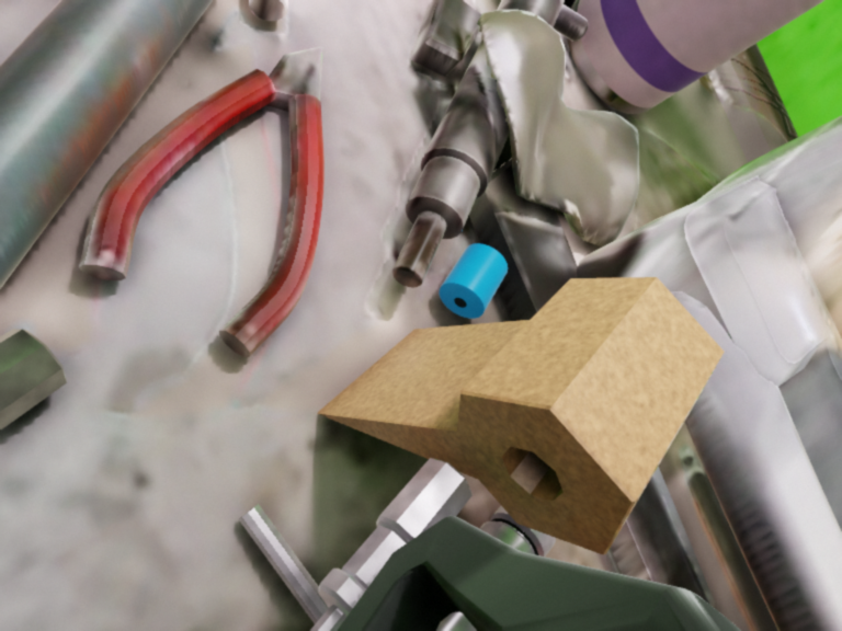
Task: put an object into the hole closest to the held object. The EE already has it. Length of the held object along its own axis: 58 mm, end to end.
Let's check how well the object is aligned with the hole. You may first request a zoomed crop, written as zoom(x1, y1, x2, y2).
zoom(270, 221, 680, 631)
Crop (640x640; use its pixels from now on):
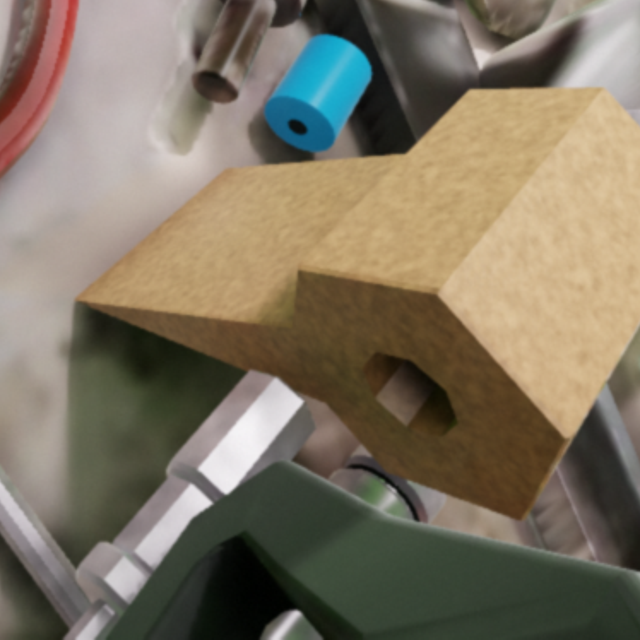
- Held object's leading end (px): (281, 401)
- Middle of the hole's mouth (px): (408, 394)
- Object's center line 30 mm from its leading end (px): (131, 583)
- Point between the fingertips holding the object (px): (248, 501)
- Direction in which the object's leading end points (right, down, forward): [0.61, -0.55, 0.57]
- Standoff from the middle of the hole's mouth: 5.4 mm
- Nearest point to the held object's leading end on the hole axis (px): (384, 425)
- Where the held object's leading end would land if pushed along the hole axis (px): (305, 374)

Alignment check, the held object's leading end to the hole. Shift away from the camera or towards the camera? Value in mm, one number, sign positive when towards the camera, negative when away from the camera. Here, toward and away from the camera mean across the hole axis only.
14.0

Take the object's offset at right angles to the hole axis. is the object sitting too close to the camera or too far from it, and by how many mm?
too far from the camera, 14.0 mm
